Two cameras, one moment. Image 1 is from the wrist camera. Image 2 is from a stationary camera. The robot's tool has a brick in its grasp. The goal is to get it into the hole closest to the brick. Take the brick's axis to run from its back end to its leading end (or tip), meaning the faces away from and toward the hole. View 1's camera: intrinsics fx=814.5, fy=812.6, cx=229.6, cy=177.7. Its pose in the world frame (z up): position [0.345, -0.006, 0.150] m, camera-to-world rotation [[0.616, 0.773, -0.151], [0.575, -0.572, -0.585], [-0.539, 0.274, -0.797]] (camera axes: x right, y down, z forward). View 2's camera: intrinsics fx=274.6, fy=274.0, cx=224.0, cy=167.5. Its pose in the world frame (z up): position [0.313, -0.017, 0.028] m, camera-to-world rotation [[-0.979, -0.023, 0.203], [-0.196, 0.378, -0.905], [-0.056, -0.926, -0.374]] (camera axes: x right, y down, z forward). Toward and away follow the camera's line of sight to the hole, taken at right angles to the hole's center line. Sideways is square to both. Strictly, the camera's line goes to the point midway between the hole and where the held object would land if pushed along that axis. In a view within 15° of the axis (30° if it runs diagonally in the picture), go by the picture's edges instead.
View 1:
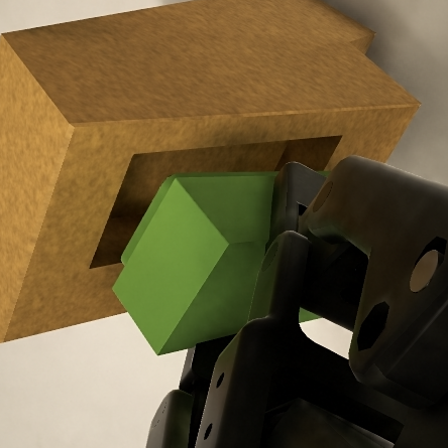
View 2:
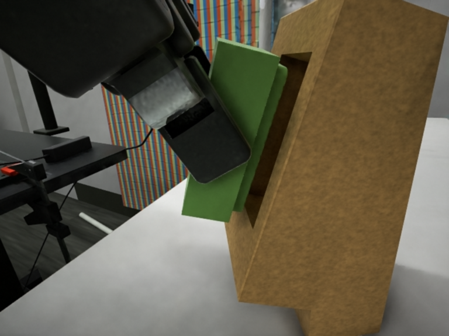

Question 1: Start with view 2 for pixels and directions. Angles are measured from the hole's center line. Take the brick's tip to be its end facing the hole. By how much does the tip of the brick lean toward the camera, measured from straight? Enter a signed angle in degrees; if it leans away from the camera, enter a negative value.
1.6°
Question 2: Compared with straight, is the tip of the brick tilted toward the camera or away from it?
The tip is tilted 1.6° toward the camera.
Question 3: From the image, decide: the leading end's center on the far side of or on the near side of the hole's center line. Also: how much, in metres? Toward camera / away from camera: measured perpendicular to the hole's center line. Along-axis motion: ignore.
far side, 0.002 m
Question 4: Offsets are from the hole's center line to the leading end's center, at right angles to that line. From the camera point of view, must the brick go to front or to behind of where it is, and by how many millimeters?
To front, 2 mm
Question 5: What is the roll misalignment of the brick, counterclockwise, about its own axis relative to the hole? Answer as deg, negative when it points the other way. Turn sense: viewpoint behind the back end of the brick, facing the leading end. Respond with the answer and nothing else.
-6.8
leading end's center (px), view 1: (234, 212)
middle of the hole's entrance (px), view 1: (224, 197)
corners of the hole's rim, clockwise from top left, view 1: (133, 154), (343, 135), (291, 229), (88, 269)
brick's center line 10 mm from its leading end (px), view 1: (258, 241)
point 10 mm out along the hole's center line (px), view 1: (248, 225)
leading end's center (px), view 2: (257, 138)
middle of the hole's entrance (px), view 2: (267, 138)
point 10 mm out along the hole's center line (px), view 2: (243, 133)
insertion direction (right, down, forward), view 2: [0.96, 0.20, 0.18]
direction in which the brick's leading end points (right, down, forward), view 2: [0.97, 0.19, 0.15]
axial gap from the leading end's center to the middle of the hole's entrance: 0.004 m
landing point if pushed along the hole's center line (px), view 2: (265, 140)
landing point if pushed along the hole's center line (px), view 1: (225, 203)
